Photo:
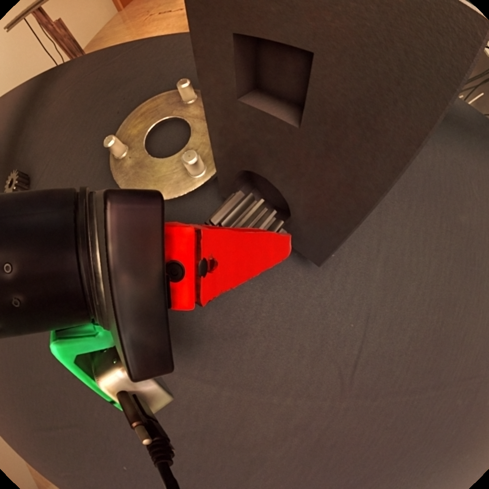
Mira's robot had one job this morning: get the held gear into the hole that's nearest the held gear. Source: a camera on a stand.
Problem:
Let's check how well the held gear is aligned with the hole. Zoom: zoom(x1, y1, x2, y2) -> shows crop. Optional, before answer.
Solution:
zoom(190, 140, 320, 270)
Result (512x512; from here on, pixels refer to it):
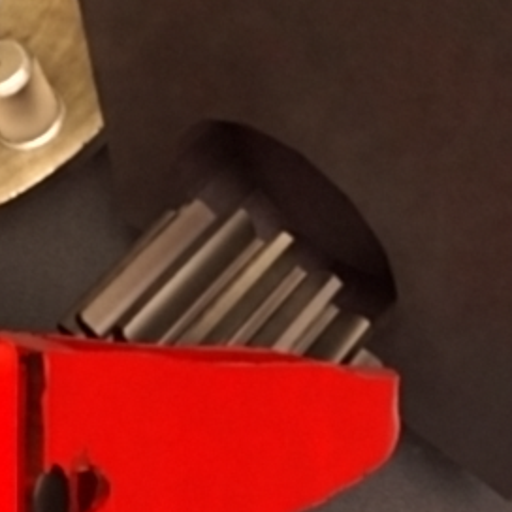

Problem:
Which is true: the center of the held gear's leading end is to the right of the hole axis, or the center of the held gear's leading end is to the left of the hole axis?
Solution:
right

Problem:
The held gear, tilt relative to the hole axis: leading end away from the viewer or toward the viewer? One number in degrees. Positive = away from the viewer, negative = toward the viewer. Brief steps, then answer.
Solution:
If it were straight, the held gear would be seen about 67° from end-on
It's seen about 63° from end-on
Its tail end leans 67 - 63 = 4° toward the viewer, so its leading end points away from the viewer
=> 4

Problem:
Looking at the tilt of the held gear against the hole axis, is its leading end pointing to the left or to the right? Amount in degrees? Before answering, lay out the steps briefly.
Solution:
Leading end at x=266, y=306
10 mm back along its center line: x=227, y=351
If it were straight, that would be at x=225, y=351
The difference has a component of 1.3 px to the right
At about 6.66 px/mm, that's 1.3 / 6.66 = 0.2 mm
Its tail end leans asin(0.2 / 10) = 1° that way, so its leading end points to the left
=> 1 deg left

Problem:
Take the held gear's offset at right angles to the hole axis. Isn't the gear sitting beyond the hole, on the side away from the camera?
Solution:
Yes

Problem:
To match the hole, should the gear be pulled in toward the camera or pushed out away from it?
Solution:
Pulled in
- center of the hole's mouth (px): x=281, y=231
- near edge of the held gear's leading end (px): x=319, y=256
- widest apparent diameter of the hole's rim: 281 px
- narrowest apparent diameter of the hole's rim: 126 px
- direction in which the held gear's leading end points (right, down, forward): [0.61, -0.71, 0.34]
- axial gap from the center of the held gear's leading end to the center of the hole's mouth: 9.3 mm
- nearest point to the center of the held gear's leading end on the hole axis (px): x=243, y=271
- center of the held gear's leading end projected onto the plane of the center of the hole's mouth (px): x=303, y=267
